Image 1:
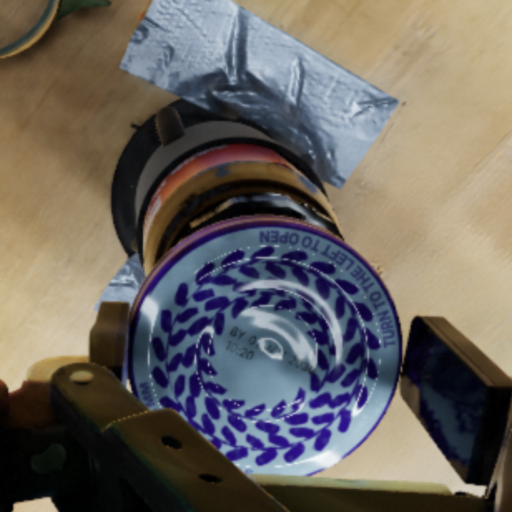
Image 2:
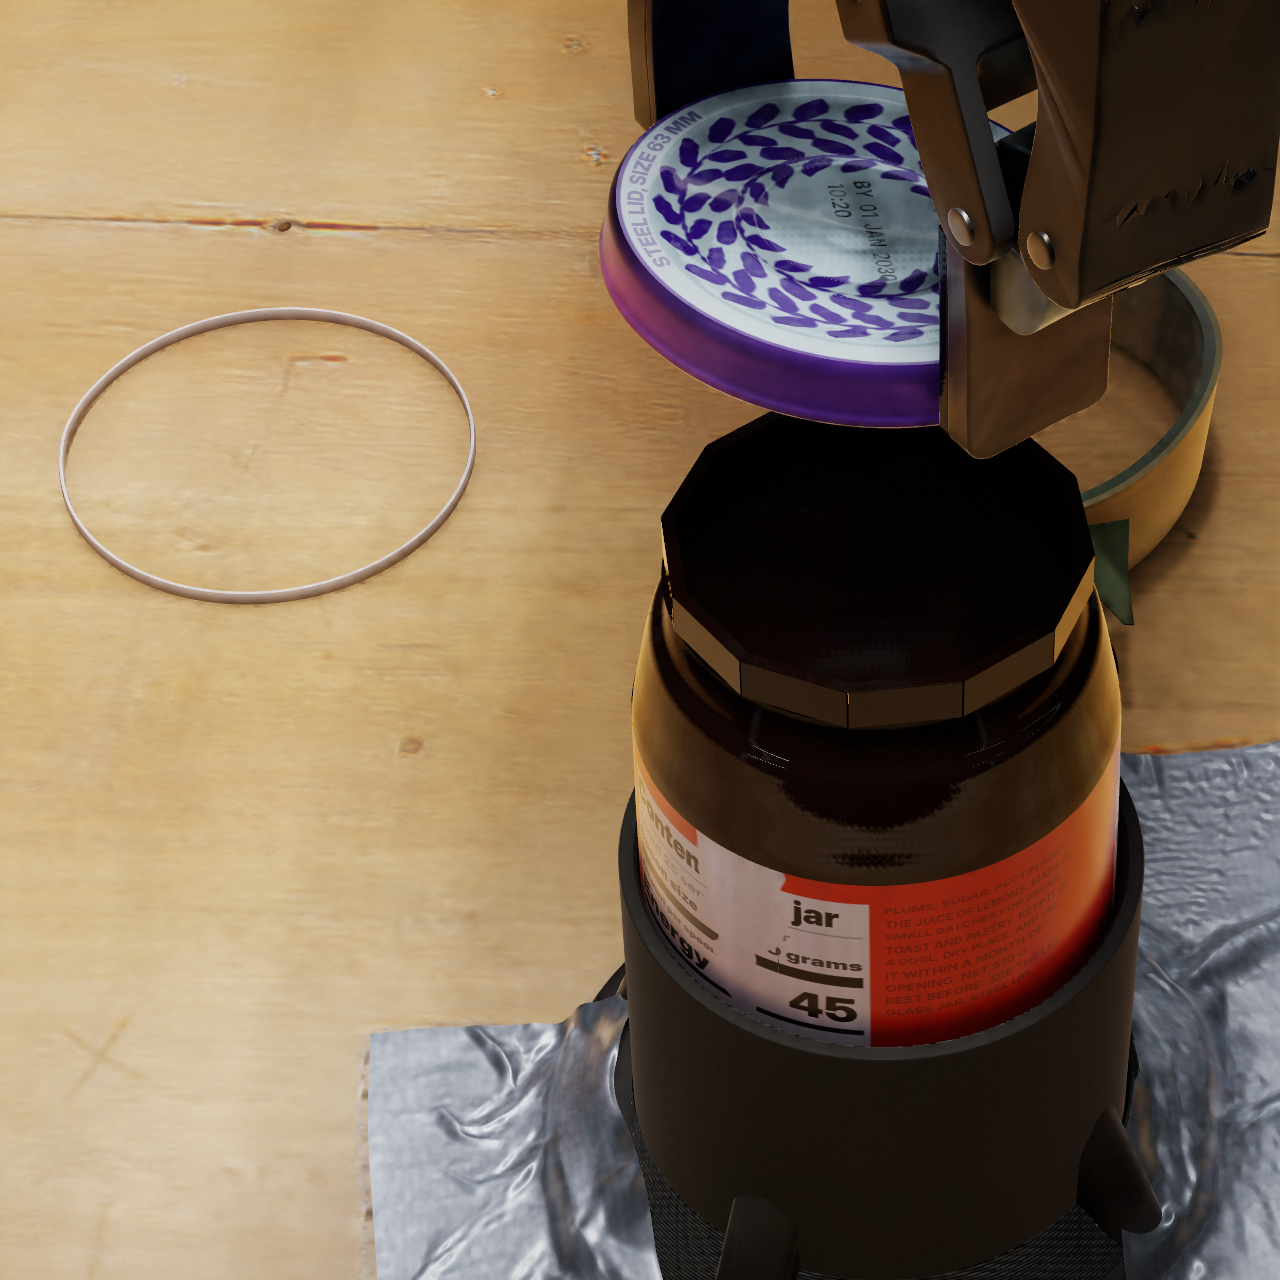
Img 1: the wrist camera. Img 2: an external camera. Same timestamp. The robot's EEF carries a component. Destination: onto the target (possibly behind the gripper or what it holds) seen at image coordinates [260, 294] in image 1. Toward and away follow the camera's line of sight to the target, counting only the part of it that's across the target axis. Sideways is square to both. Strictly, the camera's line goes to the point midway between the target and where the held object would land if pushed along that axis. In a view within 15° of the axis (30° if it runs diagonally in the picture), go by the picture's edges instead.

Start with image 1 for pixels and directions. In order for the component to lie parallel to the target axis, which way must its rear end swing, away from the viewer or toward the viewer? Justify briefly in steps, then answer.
Leading end at (258, 348)
10 mm back along its center line: (265, 359)
If it were straight, that would be at (264, 366)
The difference has a component of 5.6 px toward the viewer
At about 3.81 px/mm, that's 5.6 / 3.81 = 1.5 mm
Its rear end leans asin(1.5 / 10) = 9° that way, so its leading end points away from the viewer
Answer: Away
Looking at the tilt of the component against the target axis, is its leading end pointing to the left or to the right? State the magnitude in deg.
Left, 4°
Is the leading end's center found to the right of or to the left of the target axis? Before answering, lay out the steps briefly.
Leading end at (258, 348), target at (260, 294)
Gap along the axis ≈ 42.5 mm
Pushed straight on, it lands at (236, 290)
Its miss has a component of 21.2 px to the left
Scale that way ≈ 3.27 px/mm
Offset = 21.2 / 3.27 = 6.5 mm
Answer: Left
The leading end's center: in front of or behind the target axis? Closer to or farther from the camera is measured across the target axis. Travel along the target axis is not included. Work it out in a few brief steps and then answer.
Image 1: leading end at (258, 348), target at (260, 294)
Image 2: leading end at (847, 272), target at (875, 535)
Let g be the gap along the axis, d the offset away from image 1's camera, and s the offset to the right in image 1
s ≈ -6.5 mm
In image 1 it looks 12.1 mm out along the axis: 0.38 g + 0.92 d + 0.04 s = 12.1
In image 2 it looks 34.9 mm out along the axis: 0.71 g - 0.61 d - 0.35 s = 34.9
Solving: g = 42.4 mm, d = -4.1 mm
Answer: In front
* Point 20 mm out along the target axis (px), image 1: (272, 318)
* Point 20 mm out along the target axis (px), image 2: (875, 430)
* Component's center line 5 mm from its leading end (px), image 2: (852, 242)
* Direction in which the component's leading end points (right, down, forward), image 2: [-0.10, 0.75, 0.66]
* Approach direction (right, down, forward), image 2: [0.04, 0.69, 0.72]
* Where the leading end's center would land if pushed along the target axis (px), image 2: (850, 501)
